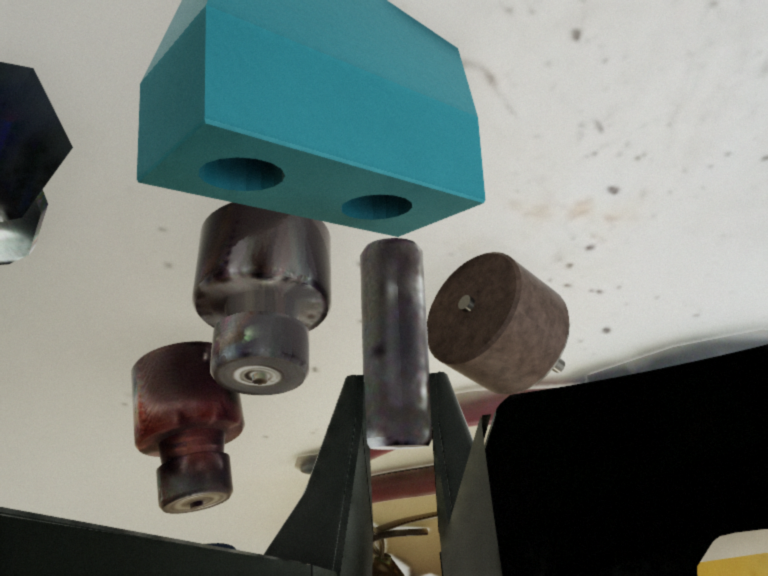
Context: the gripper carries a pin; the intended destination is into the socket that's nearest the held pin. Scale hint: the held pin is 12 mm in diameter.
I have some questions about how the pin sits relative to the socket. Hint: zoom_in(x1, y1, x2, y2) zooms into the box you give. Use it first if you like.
zoom_in(180, 140, 530, 490)
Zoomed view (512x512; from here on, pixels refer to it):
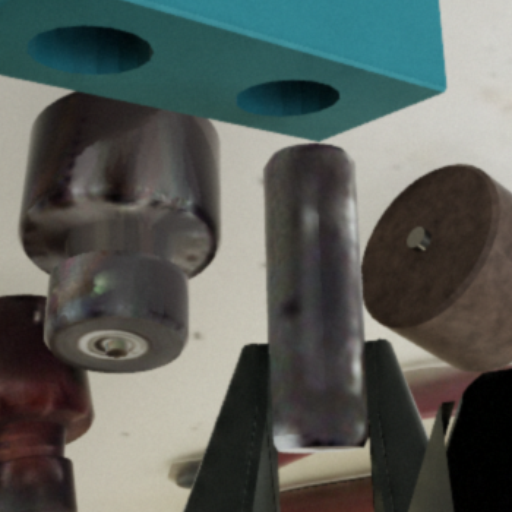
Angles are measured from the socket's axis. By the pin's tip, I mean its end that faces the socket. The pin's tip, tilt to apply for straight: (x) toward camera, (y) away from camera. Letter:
x
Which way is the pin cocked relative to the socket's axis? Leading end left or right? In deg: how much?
right, 0.8°
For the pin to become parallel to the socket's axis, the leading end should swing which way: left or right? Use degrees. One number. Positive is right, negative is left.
-0.8
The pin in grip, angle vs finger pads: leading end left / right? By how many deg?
right, 0.7°
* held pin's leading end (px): (309,157)
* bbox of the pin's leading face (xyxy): [264, 140, 354, 173]
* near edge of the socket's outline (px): (285,79)
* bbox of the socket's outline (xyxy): [235, 80, 339, 116]
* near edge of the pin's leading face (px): (308,140)
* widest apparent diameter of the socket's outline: 104 px
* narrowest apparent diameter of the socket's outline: 36 px
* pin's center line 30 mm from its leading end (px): (319,386)
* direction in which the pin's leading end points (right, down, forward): [-0.04, -0.95, 0.31]
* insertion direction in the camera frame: [-0.05, -0.97, 0.22]
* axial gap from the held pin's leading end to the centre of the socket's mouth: 8.2 mm
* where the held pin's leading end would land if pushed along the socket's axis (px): (306,99)
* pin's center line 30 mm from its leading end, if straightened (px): (322,388)
